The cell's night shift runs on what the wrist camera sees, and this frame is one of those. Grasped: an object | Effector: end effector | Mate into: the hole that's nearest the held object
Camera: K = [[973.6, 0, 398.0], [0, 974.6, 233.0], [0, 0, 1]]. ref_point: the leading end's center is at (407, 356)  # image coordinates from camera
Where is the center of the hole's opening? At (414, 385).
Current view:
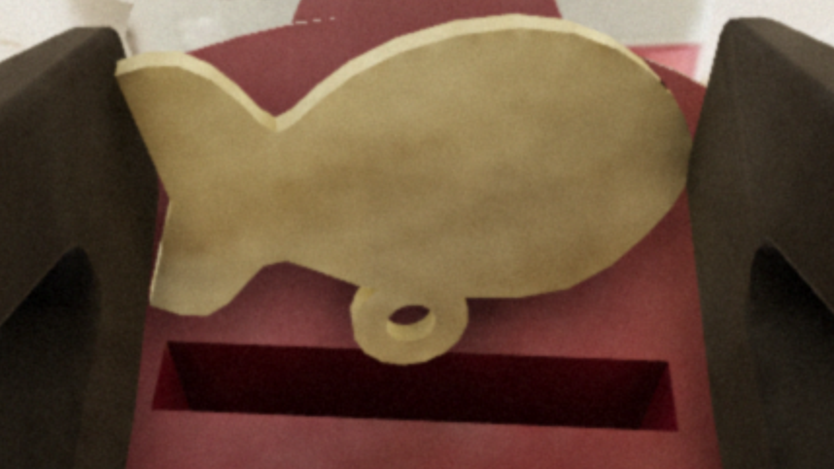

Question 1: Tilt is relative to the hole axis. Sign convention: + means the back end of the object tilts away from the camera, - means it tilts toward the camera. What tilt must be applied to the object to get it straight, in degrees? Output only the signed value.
-14

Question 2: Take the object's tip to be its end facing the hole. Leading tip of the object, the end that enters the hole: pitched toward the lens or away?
Toward the lens

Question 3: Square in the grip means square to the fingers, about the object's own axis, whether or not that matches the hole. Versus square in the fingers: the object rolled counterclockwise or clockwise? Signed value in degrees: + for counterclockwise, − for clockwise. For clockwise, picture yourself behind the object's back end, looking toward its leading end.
+10
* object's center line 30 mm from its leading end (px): (417, 28)
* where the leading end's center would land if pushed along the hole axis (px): (407, 387)
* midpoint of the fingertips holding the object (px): (418, 102)

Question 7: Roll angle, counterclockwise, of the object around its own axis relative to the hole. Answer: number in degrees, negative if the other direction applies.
+11

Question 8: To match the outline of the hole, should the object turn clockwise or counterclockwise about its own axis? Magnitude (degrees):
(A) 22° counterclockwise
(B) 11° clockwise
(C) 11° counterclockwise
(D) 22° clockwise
B
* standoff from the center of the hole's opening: 5.4 mm
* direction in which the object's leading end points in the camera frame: [-0.01, 0.78, 0.62]

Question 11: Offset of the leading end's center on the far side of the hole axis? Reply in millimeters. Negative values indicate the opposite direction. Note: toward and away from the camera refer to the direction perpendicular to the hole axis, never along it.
-0.3
